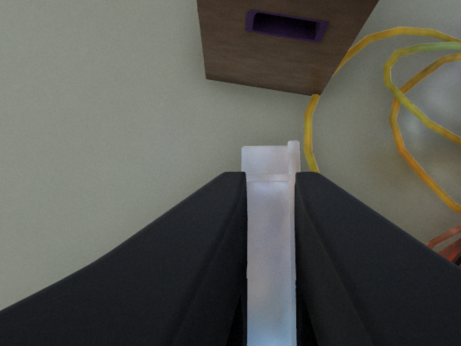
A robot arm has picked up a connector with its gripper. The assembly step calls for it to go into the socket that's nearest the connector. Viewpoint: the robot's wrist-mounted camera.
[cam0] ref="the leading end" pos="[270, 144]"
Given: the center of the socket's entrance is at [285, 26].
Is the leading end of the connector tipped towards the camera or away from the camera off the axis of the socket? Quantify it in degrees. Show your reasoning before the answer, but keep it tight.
Leading end at [270, 144]
20 mm back along its center line: [271, 302]
If it were straight, that would be at [247, 300]
The difference has a component of 0.0 px away from the camera
At about 0.74 px/mm, that's 0.0 / 0.74 = 0.0 mm
Its tail end leans asin(0.0 / 20) = 0° that way
Final answer: 0°
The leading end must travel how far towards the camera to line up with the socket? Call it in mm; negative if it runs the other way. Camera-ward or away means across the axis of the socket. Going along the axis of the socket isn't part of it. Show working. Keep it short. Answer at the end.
Leading end at [270, 144], socket at [285, 26]
Gap along the axis ≈ 15.0 mm
Pushed straight in, it lands at [285, 39]
Its miss has a component of 12.7 px away from the camera
Scale that way ≈ 2.97 px/mm
Offset = 12.7 / 2.97 = 4.3 mm
Final answer: +4.3
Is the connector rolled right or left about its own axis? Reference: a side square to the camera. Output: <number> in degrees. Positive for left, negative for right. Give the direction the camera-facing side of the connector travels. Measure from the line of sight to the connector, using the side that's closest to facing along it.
+1
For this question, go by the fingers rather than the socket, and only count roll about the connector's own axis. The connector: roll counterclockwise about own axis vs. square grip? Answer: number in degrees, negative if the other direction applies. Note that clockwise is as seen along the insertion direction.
+1
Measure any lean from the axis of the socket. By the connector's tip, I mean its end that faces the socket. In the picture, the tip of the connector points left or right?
left
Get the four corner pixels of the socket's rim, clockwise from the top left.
[254, 11], [321, 22], [313, 40], [252, 30]
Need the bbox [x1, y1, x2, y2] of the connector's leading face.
[241, 140, 299, 147]
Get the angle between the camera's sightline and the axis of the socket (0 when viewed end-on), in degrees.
66°
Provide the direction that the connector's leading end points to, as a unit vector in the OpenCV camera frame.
[0.00, -0.97, 0.24]
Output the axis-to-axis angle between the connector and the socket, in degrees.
9°
